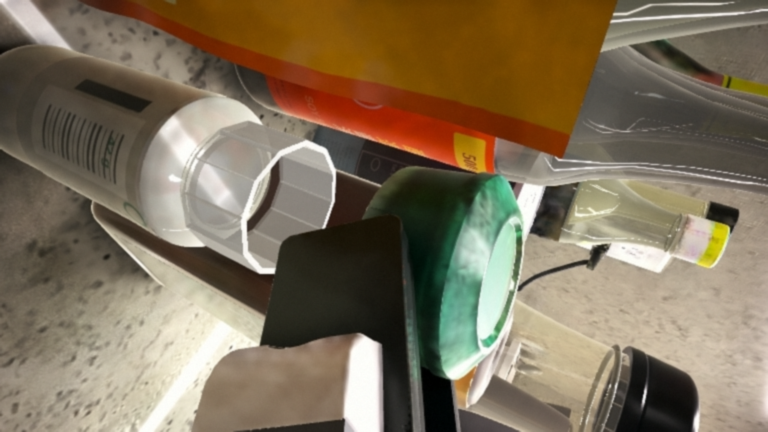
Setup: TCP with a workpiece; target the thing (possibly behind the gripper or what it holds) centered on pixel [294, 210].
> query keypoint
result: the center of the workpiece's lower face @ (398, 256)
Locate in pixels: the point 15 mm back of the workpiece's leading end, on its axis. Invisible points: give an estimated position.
(464, 272)
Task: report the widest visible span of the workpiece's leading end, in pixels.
185 px
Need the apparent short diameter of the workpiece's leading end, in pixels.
84 px
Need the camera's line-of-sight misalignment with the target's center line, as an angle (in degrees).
55°
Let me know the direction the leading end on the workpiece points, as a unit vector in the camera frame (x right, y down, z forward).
[-0.85, -0.17, 0.49]
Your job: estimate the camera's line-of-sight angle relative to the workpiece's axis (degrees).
63°
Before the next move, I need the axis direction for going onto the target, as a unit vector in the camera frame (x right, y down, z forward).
[-0.85, -0.33, 0.41]
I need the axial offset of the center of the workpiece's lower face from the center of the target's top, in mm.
28.5 mm
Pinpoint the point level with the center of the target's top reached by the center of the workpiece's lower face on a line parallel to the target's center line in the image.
(296, 213)
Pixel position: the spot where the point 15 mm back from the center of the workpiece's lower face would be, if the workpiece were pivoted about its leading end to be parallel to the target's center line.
(462, 283)
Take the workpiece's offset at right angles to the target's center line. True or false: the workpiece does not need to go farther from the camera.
True
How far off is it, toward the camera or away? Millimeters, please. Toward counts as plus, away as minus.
-1.5 mm
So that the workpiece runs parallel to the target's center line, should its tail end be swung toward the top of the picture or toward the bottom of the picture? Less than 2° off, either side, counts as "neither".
Down
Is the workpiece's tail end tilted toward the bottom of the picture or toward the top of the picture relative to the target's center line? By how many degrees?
Up, 8°
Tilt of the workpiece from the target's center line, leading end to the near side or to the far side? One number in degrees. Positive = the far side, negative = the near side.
7
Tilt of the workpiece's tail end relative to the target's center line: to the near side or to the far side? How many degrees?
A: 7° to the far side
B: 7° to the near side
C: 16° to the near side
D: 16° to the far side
B
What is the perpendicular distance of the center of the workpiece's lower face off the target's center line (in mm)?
1.6 mm
